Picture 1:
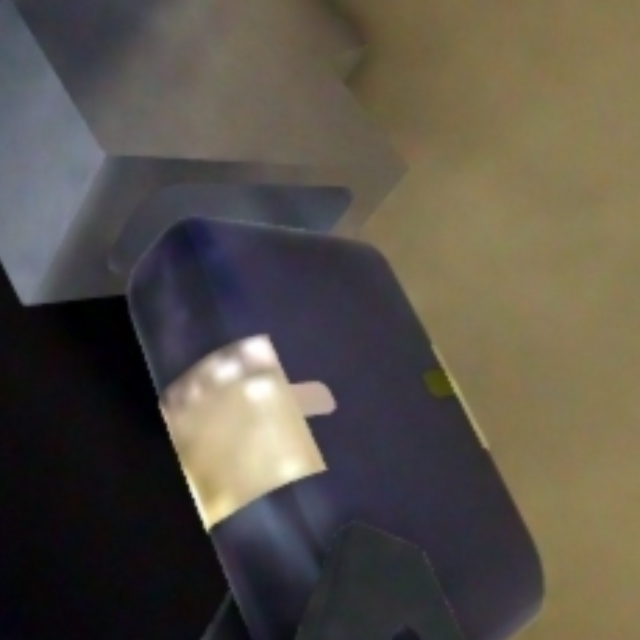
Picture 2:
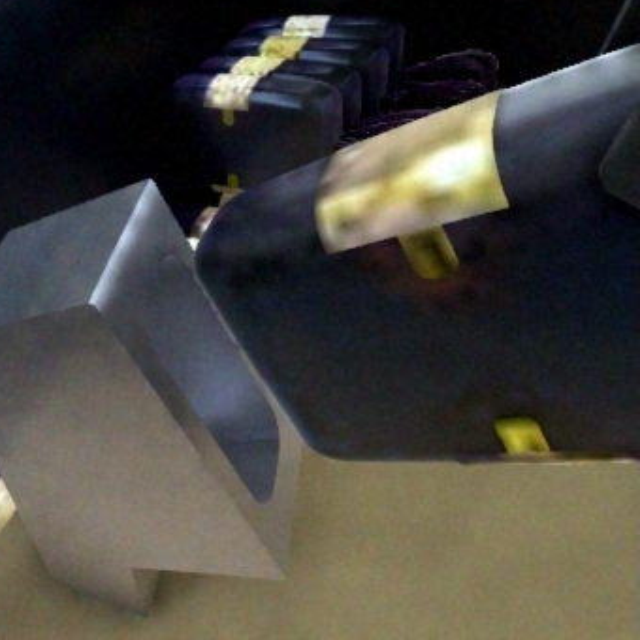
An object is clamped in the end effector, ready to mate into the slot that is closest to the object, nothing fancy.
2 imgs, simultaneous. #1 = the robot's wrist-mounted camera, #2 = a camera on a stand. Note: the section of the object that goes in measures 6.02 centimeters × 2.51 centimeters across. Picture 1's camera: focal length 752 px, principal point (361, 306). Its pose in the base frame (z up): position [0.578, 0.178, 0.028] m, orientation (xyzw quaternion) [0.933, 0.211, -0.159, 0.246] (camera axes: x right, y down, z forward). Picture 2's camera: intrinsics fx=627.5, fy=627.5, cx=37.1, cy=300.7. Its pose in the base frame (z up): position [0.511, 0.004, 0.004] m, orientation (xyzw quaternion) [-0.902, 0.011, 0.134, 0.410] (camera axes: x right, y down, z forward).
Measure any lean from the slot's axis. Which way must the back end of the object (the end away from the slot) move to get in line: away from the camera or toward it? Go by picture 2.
Away from the camera
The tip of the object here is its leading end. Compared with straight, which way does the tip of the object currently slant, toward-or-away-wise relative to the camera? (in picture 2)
Away from the camera
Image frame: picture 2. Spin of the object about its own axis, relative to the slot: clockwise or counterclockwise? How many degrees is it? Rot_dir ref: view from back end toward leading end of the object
5° clockwise
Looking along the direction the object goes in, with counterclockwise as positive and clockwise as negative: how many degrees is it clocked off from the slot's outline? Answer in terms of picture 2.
-5°
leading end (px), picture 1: (256, 245)
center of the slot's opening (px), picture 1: (243, 227)
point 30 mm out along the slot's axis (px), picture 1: (314, 335)
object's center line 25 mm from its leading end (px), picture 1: (303, 350)
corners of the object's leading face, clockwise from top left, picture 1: (180, 204), (359, 232), (311, 275), (130, 260)
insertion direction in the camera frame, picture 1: [-0.54, -0.78, 0.33]
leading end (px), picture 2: (256, 338)
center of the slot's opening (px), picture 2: (221, 383)
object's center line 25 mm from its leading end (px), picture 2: (380, 315)
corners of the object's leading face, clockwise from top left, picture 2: (209, 223), (318, 395), (300, 450), (180, 271)
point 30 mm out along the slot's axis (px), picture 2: (370, 365)
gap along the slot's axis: 9.5 mm
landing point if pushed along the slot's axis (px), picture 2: (213, 345)
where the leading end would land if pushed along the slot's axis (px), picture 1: (233, 210)
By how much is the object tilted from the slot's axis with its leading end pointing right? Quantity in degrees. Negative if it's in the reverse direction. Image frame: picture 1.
8
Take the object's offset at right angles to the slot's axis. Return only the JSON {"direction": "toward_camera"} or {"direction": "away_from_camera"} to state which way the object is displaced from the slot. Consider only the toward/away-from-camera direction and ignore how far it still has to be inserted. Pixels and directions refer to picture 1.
{"direction": "toward_camera"}
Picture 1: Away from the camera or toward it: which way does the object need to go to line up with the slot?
away
